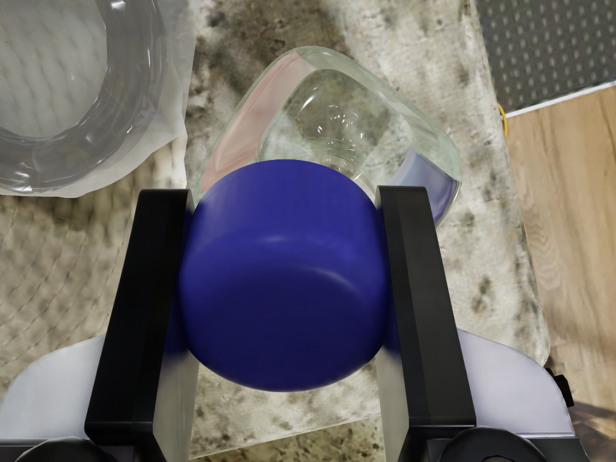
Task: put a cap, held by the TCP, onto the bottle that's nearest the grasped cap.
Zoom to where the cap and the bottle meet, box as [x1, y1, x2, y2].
[110, 100, 460, 450]
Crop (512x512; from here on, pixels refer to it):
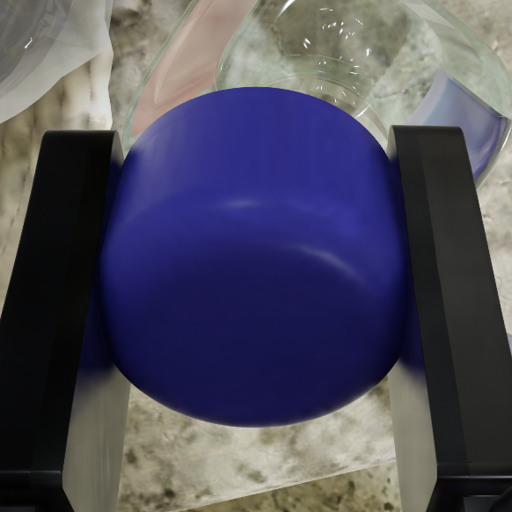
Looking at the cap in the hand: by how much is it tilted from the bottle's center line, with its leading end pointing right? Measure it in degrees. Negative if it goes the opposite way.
-4.6
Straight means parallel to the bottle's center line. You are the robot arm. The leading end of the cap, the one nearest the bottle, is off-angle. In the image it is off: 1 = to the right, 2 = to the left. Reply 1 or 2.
2
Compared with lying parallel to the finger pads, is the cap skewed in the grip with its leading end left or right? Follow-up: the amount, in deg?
right, 0.2 deg
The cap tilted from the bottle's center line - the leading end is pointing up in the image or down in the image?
up
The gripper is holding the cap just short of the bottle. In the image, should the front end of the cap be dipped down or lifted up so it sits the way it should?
down
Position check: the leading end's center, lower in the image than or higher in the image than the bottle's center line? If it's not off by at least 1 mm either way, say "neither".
neither
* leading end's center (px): (258, 208)
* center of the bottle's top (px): (297, 193)
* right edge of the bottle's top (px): (402, 195)
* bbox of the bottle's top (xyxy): [195, 89, 401, 290]
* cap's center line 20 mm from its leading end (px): (254, 342)
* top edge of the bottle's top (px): (297, 88)
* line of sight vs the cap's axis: 37.5 deg
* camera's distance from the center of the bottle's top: 9.6 cm
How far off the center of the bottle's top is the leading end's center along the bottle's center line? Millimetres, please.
Unclear when looking along the axis: roughly 7 to 18 mm. A side view would help.
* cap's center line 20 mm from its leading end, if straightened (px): (232, 269)
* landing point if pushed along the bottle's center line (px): (266, 188)
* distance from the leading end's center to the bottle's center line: 3.8 mm
